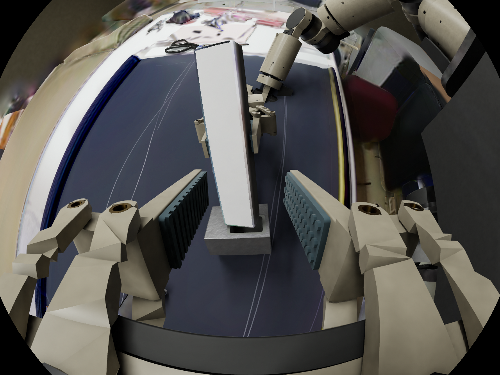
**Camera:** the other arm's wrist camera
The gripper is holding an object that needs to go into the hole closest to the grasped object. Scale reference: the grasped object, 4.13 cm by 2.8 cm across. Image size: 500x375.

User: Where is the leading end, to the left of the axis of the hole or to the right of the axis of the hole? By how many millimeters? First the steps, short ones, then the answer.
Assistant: Leading end at [242, 220], hole at [246, 224]
Gap along the axis ≈ 4.2 mm
Pushed straight in, it lands at [242, 222]
Its miss has a component of 3.3 px left
Scale that way ≈ 0.77 px/mm
Offset = 3.3 / 0.77 = 4.3 mm
Answer: left, 4.3 mm
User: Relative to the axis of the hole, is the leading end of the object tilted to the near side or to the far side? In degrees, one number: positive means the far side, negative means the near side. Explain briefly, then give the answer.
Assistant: Leading end at [242, 220]
50 mm back along its center line: [237, 186]
If it were straight, that would be at [237, 188]
The difference has a component of 2.1 px to the far side
At about 0.48 px/mm, that's 2.1 / 0.48 = 4.4 mm
Its back end leans asin(4.4 / 50) = 5° that way, so its leading end points to the near side
Answer: -5
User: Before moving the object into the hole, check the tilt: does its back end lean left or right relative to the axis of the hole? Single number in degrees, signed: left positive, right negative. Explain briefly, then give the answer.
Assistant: Leading end at [242, 220]
50 mm back along its center line: [237, 186]
If it were straight, that would be at [237, 188]
The difference has a component of 0.1 px left
At about 0.87 px/mm, that's 0.1 / 0.87 = 0.1 mm
Its back end leans asin(0.1 / 50) = 0° that way
Answer: 0
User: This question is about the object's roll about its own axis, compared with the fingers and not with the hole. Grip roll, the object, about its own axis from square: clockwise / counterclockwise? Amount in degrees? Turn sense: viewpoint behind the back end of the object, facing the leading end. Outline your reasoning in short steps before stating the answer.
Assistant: Across its leading end, its midline runs from [228, 219] to [257, 221]
Square in the fingers, that would run from [227, 221] to [257, 219]
So it's rolled about 12° clockwise
Answer: clockwise, 12 degrees
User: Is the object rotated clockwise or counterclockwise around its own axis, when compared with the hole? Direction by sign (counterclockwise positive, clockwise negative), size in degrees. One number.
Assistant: -13
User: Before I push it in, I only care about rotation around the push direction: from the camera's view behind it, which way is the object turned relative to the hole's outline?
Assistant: Clockwise
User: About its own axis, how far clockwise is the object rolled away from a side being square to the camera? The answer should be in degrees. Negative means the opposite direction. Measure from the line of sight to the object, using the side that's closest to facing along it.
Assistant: 22
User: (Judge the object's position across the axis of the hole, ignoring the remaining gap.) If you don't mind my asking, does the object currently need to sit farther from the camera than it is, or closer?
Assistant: closer
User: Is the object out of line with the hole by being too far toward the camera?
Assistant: No
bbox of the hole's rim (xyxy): [229, 216, 262, 233]
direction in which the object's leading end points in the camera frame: [0.10, 0.87, 0.48]
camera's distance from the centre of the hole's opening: 24.6 cm
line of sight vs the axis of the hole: 45 degrees
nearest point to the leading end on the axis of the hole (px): [246, 222]
